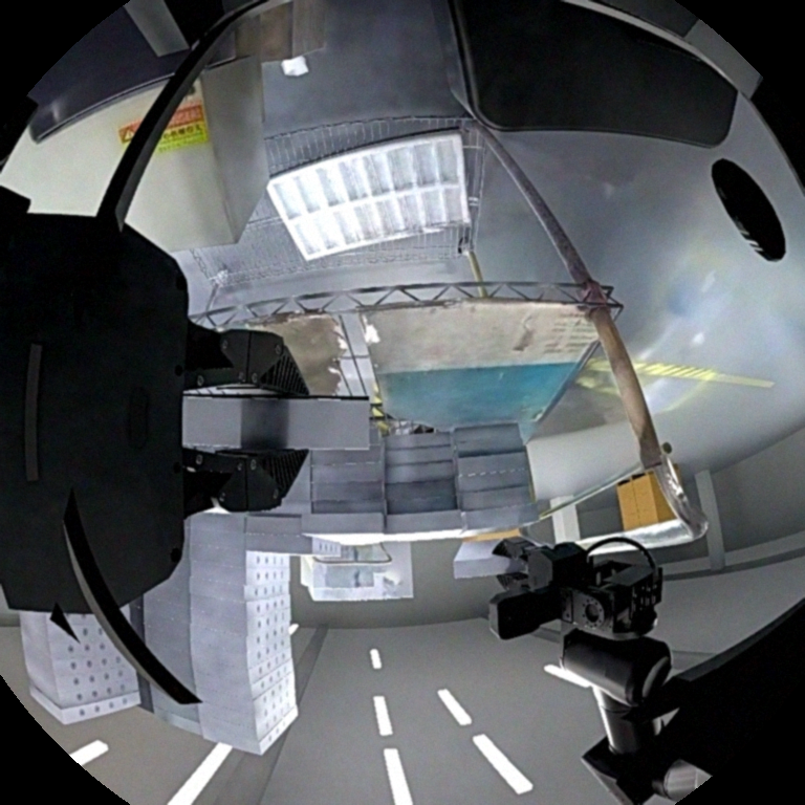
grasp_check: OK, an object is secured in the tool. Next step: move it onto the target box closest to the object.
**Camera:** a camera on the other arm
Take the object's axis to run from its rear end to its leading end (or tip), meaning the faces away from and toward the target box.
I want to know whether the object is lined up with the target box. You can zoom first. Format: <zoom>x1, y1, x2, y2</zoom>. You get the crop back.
<zoom>410, 460, 560, 610</zoom>
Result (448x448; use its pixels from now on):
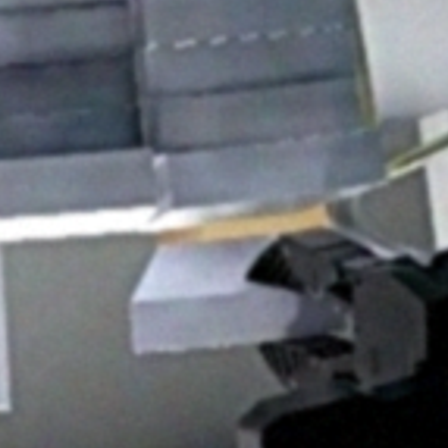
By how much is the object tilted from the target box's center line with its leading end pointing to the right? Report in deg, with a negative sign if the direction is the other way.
1
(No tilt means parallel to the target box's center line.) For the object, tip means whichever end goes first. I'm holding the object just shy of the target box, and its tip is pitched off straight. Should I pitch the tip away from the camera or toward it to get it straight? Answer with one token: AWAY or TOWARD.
AWAY
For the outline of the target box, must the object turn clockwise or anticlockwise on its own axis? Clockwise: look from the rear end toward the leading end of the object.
Clockwise
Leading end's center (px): [237, 260]
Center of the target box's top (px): [246, 212]
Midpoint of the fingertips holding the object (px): [269, 300]
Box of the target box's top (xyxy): [137, 182, 388, 232]
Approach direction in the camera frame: [-0.05, -0.89, 0.45]
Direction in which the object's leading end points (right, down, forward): [-0.08, -0.96, 0.27]
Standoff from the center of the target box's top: 27.8 mm
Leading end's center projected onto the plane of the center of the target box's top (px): [233, 216]
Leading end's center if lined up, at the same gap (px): [251, 258]
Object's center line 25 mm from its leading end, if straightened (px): [241, 299]
